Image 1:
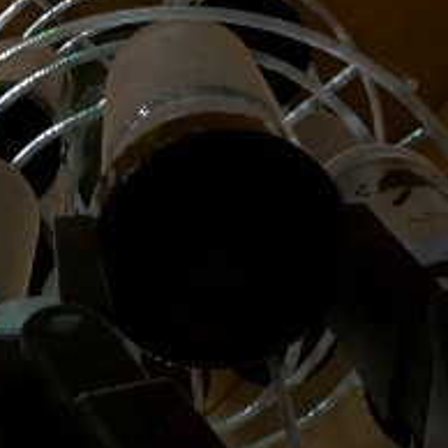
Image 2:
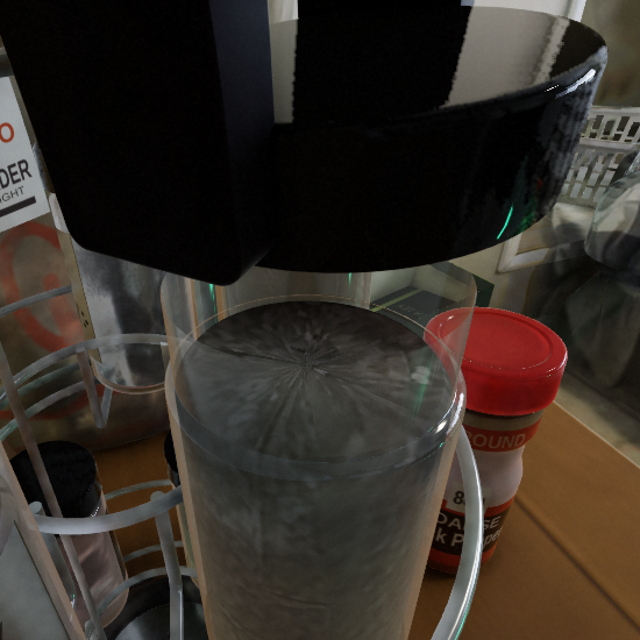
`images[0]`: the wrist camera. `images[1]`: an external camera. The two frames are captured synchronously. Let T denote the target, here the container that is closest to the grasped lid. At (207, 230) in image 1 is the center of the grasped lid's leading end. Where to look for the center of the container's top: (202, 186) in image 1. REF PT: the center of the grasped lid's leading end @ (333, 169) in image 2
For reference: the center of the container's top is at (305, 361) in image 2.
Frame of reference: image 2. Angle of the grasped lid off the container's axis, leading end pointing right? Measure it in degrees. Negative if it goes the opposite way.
0
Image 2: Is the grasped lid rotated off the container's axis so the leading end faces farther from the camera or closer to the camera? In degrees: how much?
7 degrees farther
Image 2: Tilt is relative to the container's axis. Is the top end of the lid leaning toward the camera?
Yes
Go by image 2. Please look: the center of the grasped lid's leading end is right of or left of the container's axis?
Right
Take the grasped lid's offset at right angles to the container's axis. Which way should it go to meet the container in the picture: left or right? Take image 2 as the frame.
Left
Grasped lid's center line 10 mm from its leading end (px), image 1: (218, 251)
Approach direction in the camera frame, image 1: [0.08, -0.41, 0.91]
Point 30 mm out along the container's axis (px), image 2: (309, 156)
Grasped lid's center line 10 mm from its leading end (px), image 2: (338, 77)
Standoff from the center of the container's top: 28 mm
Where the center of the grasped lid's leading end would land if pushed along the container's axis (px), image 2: (324, 361)
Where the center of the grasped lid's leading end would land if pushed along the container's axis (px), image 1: (196, 175)
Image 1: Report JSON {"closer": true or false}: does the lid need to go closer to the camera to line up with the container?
{"closer": false}
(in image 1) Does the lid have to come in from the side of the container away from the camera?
No
